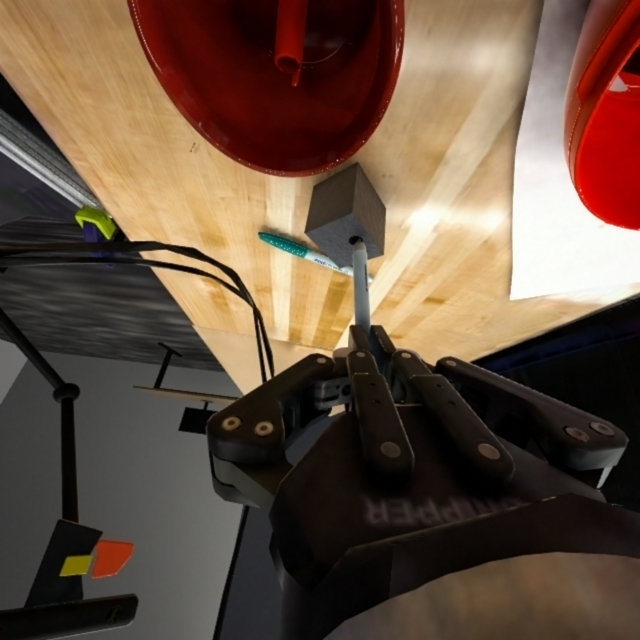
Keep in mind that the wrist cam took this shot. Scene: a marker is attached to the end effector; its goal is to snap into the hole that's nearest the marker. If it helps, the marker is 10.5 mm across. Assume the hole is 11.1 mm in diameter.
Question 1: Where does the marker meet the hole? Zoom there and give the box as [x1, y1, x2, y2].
[320, 190, 420, 290]
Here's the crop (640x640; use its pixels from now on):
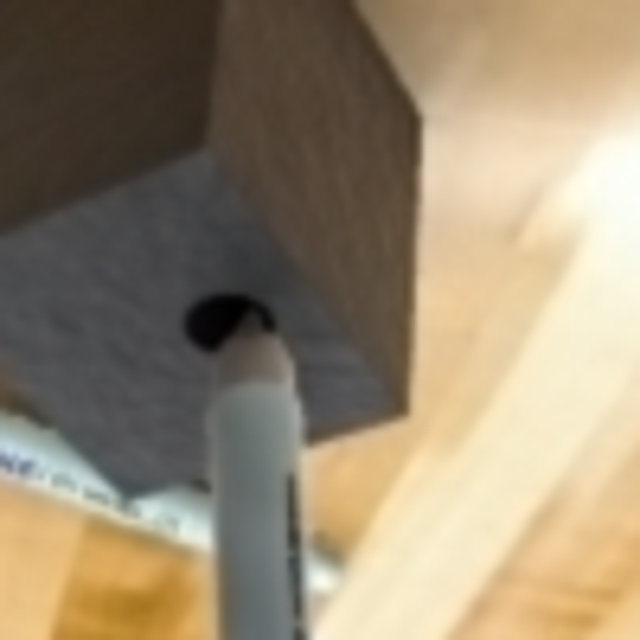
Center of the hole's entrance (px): [228, 325]
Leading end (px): [250, 310]
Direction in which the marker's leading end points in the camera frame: [0.03, -0.91, 0.42]
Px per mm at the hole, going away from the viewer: 5.7
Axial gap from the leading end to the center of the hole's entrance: 1 mm
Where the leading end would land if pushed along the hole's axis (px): [251, 300]
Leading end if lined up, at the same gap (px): [227, 335]
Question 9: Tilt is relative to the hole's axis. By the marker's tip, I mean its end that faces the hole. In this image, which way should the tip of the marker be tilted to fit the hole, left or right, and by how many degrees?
Right, 6 degrees
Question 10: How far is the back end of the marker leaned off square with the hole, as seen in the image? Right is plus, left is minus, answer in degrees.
6°
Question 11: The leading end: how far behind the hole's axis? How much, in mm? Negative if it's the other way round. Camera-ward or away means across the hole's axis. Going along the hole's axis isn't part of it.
-5
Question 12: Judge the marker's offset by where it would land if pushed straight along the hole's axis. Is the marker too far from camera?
No
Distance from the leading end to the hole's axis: 5 mm
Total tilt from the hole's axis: 6°
